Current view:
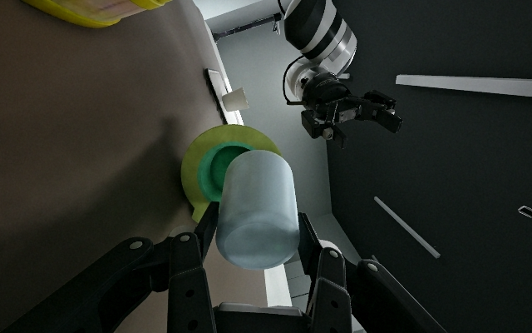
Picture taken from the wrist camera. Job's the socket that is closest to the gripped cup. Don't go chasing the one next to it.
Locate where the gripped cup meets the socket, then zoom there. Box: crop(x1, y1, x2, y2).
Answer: crop(180, 100, 350, 270)
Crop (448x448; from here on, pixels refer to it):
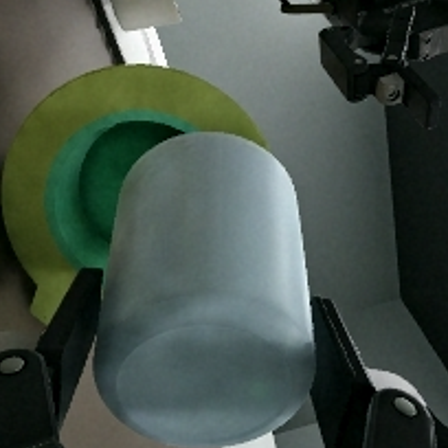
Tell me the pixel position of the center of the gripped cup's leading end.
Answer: (208,214)
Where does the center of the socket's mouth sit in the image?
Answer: (142,207)
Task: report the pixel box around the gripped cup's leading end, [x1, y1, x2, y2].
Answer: [118, 131, 296, 284]
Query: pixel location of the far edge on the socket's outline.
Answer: (119,284)
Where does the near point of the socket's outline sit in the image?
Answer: (167,125)
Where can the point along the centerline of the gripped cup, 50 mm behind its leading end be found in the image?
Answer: (206,297)
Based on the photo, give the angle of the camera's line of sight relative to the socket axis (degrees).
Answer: 19 degrees
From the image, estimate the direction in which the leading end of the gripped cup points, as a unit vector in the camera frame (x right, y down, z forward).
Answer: [-0.03, -0.44, 0.90]
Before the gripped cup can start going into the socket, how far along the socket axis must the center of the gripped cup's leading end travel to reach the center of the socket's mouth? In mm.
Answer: Unclear from this far: about 11 to 32 mm. A closer look would help.
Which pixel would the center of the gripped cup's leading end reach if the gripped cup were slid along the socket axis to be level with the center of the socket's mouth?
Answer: (208,205)
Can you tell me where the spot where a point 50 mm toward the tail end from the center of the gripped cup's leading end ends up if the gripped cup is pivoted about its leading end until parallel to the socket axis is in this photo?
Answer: (206,262)
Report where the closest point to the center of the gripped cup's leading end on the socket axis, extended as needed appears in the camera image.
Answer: (136,217)
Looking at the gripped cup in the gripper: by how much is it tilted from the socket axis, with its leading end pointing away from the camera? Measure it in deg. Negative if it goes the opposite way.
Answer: -14
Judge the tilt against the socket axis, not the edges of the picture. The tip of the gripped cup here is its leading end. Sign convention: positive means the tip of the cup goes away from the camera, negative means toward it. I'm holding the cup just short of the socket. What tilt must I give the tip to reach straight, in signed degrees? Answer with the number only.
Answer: 14
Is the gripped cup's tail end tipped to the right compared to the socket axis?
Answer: Yes
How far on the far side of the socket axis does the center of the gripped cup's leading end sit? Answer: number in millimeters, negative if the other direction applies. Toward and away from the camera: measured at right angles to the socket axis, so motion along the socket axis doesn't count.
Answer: -10
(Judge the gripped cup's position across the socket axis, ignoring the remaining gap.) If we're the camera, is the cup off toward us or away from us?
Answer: toward us
